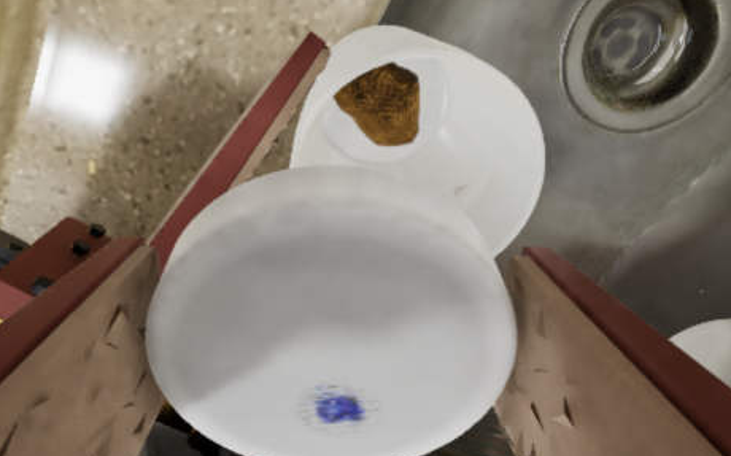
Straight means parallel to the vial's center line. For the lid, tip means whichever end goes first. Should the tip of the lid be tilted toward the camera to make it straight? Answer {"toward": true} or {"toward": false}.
{"toward": false}
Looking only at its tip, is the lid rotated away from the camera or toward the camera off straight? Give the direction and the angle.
Toward the camera, 3.7°
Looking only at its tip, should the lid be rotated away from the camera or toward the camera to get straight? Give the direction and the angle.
Away from the camera, 3.7°
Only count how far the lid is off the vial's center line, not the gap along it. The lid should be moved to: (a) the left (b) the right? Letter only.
b
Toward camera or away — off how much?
7.9 mm away from the camera.
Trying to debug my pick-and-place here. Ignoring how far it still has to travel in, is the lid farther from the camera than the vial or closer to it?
Farther
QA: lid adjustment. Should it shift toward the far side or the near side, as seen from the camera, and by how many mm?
Near side, 7.9 mm
